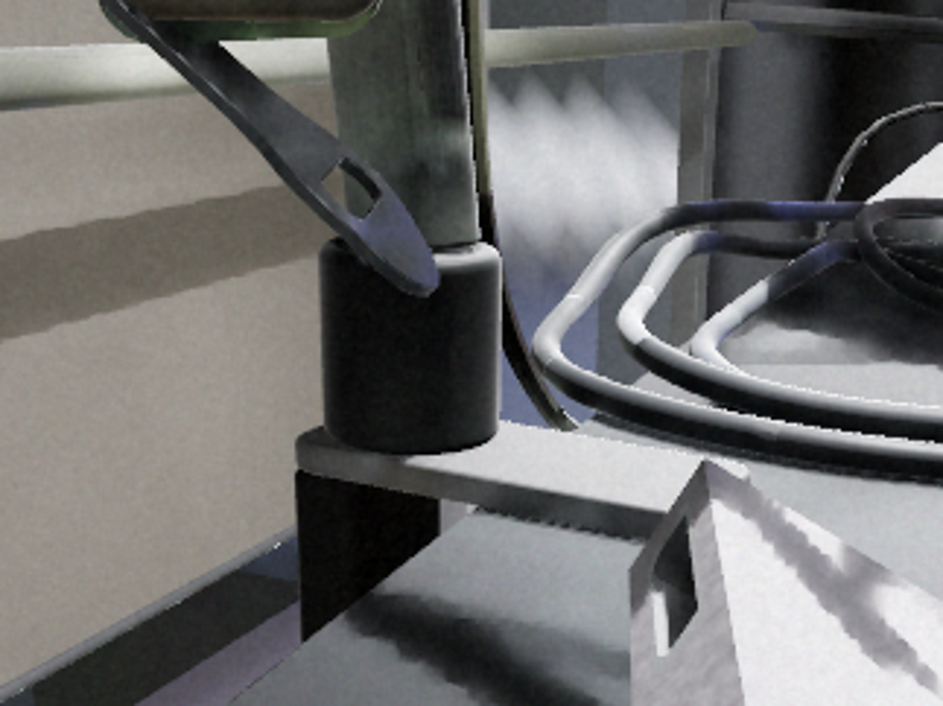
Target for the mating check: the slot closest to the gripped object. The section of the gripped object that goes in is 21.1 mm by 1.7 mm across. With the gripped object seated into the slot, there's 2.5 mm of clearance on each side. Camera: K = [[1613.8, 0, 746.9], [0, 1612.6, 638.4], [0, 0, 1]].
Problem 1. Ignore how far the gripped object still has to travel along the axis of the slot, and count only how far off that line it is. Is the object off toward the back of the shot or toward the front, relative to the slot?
Toward the front
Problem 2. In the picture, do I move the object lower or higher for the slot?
Move it lower in the picture.
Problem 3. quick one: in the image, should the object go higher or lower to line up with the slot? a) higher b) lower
b
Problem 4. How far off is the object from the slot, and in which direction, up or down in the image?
12 mm up
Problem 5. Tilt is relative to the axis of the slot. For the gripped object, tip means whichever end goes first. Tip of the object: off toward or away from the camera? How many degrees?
Away, 6°
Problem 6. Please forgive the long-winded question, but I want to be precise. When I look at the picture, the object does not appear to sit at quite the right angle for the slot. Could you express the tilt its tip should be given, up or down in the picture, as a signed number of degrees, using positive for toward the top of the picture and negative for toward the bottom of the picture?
+14°
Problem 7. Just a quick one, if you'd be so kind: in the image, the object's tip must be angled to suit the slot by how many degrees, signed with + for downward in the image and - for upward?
-14°
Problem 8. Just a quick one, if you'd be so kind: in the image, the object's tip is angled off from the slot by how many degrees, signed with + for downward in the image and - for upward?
+14°
